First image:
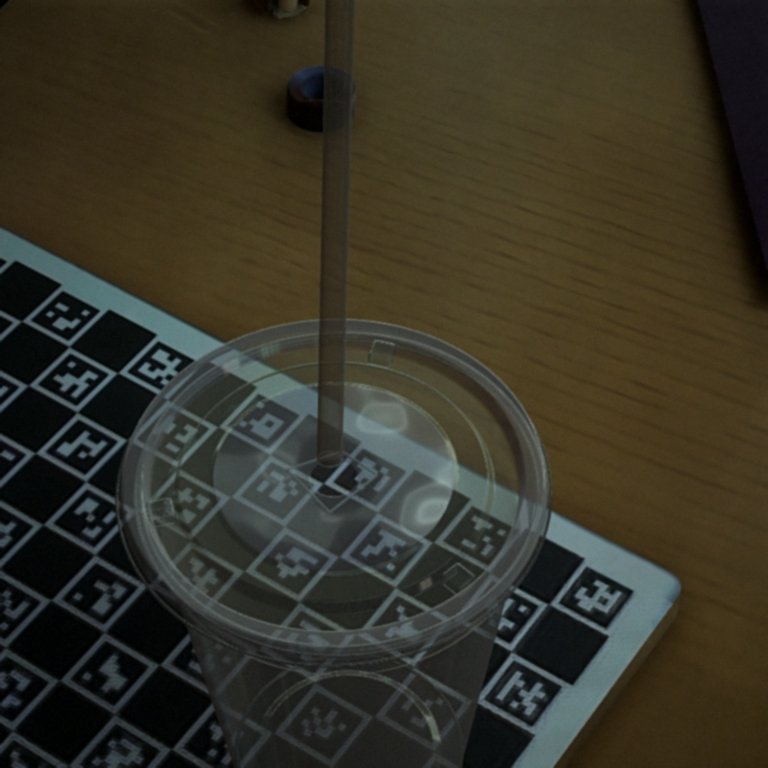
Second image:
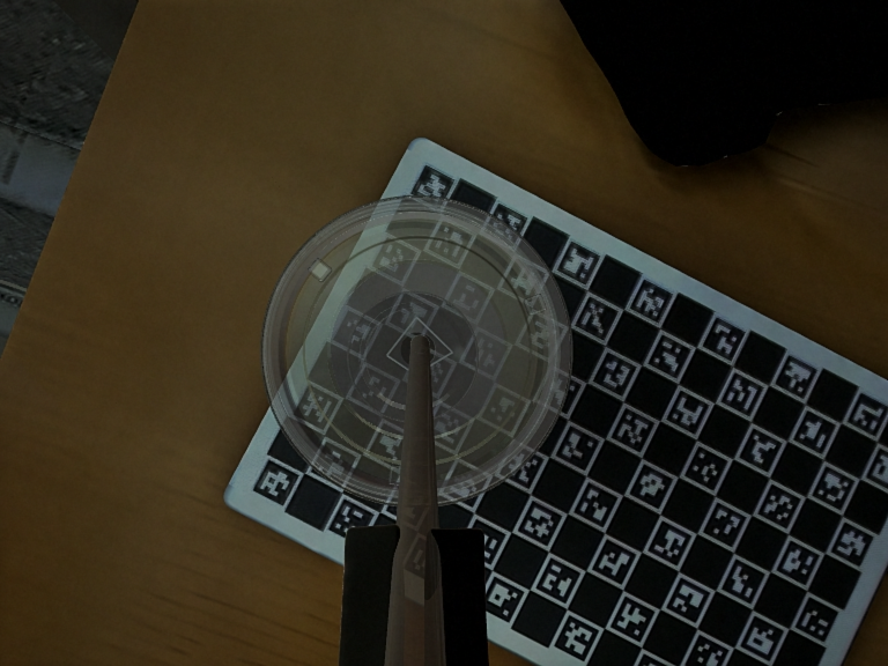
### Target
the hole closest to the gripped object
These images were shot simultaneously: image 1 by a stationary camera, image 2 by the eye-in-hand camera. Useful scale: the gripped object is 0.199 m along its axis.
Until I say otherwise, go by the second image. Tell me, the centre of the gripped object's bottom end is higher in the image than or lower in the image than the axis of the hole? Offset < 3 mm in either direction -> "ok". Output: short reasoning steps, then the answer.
Lower end at [420, 344], hole at [421, 346]
Gap along the axis ≈ 7.5 mm
Pushed straight in, it lands at [420, 344]
Its miss has a component of 1.4 px up in the image
Scale that way ≈ 3.11 px/mm
Offset = 1.4 / 3.11 = 0.5 mm
So: ok

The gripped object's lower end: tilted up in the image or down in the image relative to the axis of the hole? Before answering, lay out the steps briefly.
Lower end at [420, 344]
50 mm back along its center line: [419, 381]
If it were straight, that would be at [419, 339]
The difference has a component of 41.8 px down in the image
At about 4.06 px/mm, that's 41.8 / 4.06 = 10.3 mm
Its top leans asin(10.3 / 50) = 12° that way, so its lower end points up in the image
So: Up
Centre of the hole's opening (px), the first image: [329, 479]
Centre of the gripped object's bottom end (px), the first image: [329, 459]
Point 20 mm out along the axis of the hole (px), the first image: [328, 422]
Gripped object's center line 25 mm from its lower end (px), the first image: [331, 371]
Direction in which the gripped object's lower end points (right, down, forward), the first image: [-0.03, 0.81, 0.59]
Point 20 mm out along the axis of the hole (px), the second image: [420, 344]
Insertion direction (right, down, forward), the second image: [-0.03, 0.04, 1.00]
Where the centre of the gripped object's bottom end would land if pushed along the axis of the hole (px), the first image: [329, 480]

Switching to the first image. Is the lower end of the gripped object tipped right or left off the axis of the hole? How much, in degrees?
2° left

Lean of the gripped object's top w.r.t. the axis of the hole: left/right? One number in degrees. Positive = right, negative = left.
+2
